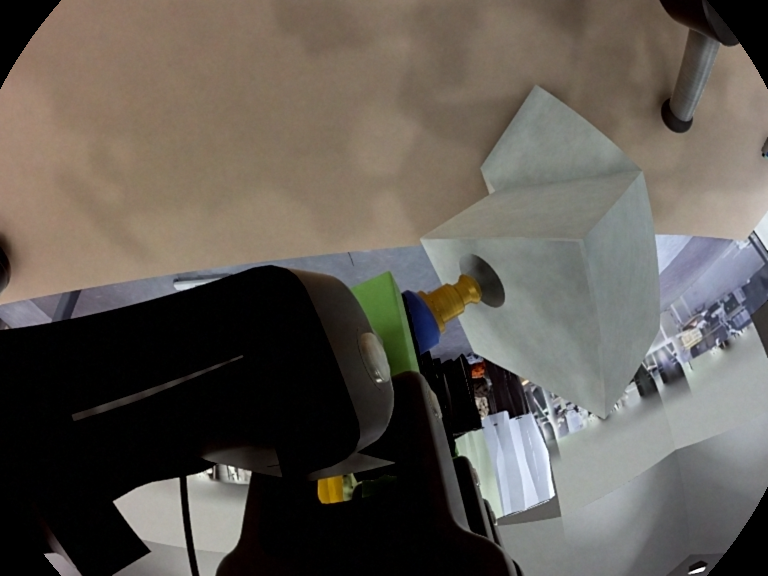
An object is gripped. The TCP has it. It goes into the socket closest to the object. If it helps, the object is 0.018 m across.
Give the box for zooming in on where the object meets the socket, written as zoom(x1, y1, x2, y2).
zoom(390, 200, 570, 380)
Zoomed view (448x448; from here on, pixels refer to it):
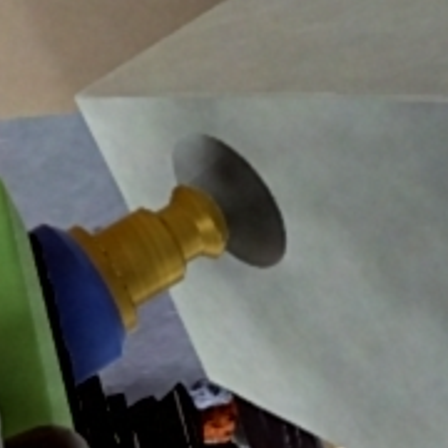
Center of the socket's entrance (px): (227, 202)
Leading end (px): (210, 214)
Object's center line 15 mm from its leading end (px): (106, 276)
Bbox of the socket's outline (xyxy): [172, 132, 286, 267]
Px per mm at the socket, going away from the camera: 3.9
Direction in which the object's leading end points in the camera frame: [0.87, -0.48, 0.11]
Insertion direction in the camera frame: [0.81, -0.54, 0.23]
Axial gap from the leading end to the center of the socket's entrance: 4.0 mm
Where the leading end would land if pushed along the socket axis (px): (232, 196)
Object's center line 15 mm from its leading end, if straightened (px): (116, 286)
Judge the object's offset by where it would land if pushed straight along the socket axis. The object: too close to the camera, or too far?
Too close
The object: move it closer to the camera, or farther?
Farther
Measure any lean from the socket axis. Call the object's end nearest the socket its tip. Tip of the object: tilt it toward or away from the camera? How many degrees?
Away, 6°
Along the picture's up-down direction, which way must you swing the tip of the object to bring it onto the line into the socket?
Upward
